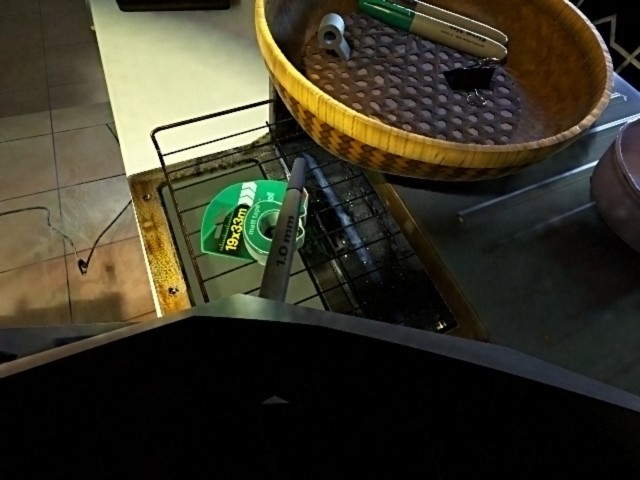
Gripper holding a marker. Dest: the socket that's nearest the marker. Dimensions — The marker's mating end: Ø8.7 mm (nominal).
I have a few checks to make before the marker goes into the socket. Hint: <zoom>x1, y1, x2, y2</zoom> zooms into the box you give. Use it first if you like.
<zoom>170, 0, 450, 280</zoom>
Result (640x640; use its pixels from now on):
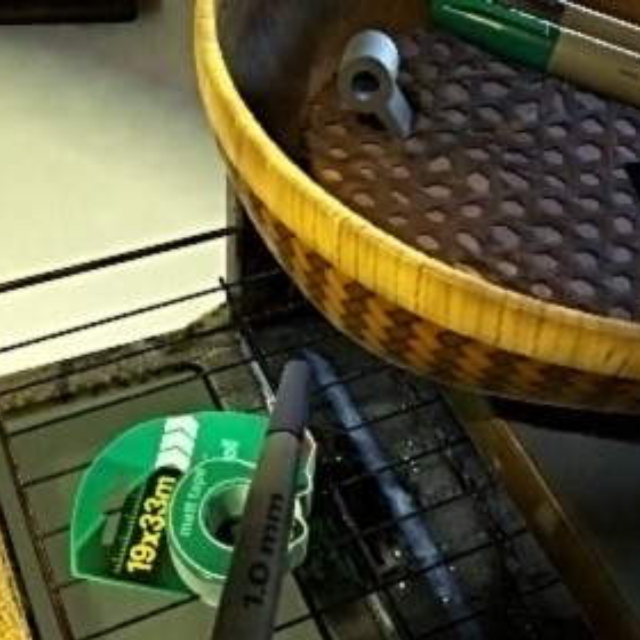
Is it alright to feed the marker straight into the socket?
Yes. It's lined up and straight, so guide it straight in.
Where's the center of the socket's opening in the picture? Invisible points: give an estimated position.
[365, 85]
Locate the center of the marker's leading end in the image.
[298, 368]
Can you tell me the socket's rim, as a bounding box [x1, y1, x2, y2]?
[350, 70, 379, 100]
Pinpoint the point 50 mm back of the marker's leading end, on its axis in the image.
[265, 529]
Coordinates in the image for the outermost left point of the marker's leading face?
[285, 365]
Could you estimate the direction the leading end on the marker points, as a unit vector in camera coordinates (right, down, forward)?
[0.12, -0.85, 0.50]
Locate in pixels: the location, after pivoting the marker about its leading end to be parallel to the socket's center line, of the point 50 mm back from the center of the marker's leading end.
[260, 529]
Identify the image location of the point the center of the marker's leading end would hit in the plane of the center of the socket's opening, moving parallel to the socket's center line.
[366, 87]
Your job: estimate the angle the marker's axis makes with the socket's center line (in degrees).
2 degrees
